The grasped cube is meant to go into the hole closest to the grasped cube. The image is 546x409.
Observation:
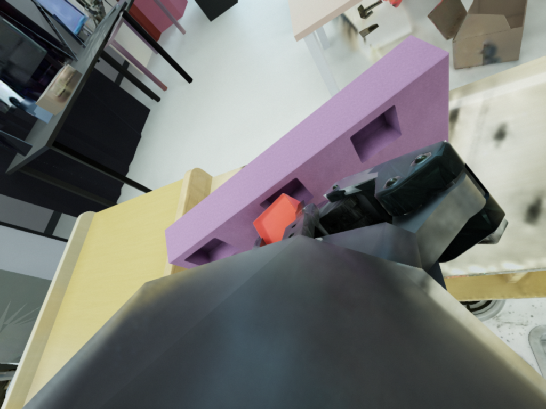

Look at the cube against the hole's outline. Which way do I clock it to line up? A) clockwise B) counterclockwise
A

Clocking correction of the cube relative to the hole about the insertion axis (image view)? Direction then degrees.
CW 8 deg

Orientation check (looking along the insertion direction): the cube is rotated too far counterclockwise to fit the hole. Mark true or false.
True

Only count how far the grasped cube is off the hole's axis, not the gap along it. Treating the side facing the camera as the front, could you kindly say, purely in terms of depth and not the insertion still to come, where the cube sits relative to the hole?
In front of it

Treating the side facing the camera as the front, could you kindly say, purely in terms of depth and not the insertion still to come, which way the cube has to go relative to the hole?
Toward the back

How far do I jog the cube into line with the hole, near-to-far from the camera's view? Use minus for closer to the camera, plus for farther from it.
+4 mm

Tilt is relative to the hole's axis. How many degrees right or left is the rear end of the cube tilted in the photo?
6° right.

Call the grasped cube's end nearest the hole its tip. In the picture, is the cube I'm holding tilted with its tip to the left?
Yes

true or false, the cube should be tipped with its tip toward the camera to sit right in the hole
false

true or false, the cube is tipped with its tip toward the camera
true

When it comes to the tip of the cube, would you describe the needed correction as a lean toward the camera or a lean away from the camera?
Away

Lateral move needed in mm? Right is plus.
9 mm

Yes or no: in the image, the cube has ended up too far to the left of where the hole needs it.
Yes

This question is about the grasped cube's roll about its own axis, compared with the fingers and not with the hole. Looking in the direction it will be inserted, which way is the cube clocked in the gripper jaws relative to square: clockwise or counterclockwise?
Counterclockwise

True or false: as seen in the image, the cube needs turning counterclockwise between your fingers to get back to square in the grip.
False

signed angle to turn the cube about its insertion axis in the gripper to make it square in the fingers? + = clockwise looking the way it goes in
+8°
